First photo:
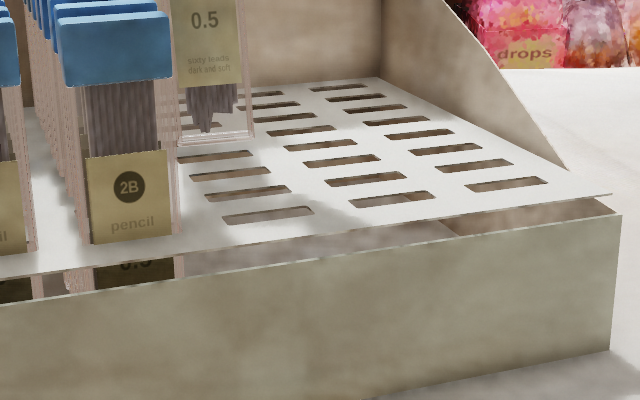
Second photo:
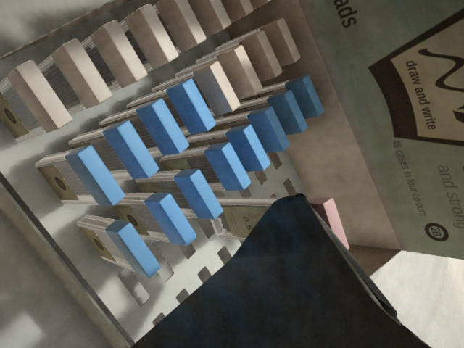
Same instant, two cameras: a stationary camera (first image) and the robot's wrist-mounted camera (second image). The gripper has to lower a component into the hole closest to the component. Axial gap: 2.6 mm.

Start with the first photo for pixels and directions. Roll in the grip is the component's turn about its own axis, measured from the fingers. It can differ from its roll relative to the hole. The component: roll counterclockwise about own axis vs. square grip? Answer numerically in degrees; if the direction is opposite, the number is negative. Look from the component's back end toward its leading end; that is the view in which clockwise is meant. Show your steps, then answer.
Across its leading end, its midline runs from [177, 144] to [254, 137]
Square in the fingers, that would run from [180, 149] to [250, 131]
So it's rolled about 24° clockwise
Final answer: -24
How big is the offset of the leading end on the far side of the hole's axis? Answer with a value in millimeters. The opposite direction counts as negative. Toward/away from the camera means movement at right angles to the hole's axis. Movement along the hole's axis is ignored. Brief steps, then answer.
The first photo: leading end at [215, 140], hole at [214, 156]
The second photo: leading end at [214, 217], hole at [203, 220]
Let g be the gap along the axis, d the offset away from the first photo's camera, and s the offset to the right in the first photo
s ≈ 0.5 mm
In the first photo it looks 3.8 mm out along the axis: 0.96 g + 0.29 d = 3.8
In the second photo it looks 4.9 mm out along the axis: 0.59 g + 0.71 d + 0.39 s = 4.9
Solving: g = 2.6 mm, d = 4.5 mm
Final answer: +4.5
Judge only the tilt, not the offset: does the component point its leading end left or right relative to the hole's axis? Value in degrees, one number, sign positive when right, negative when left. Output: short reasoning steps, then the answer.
Leading end at [215, 140]
30 mm back along its center line: [203, 14]
If it were straight, that would be at [210, 11]
The difference has a component of 6.6 px left
At about 4.52 px/mm, that's 6.6 / 4.52 = 1.5 mm
Its back end leans asin(1.5 / 30) = 3° that way, so its leading end points right
Final answer: +3
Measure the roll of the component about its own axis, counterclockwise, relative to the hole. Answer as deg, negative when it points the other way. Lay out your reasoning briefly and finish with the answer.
Across its leading end, its midline runs from [177, 144] to [254, 137]
Matched to the hole, that would run from [178, 147] to [252, 134]
So it's rolled about 13° clockwise
Final answer: -13
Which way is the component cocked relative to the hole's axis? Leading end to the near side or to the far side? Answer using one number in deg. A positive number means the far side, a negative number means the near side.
+6
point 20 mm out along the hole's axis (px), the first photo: [210, 71]
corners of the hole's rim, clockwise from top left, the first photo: [173, 157], [247, 149], [254, 156], [179, 164]
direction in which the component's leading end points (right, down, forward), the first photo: [0.04, 0.90, 0.42]
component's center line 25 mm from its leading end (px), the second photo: [246, 219]
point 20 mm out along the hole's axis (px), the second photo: [231, 222]
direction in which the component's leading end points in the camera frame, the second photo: [-0.56, 0.05, 0.83]
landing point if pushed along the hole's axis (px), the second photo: [210, 217]
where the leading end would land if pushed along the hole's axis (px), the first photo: [216, 151]
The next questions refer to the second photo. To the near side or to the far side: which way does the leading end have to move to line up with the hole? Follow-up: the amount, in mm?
4.2 mm to the near side
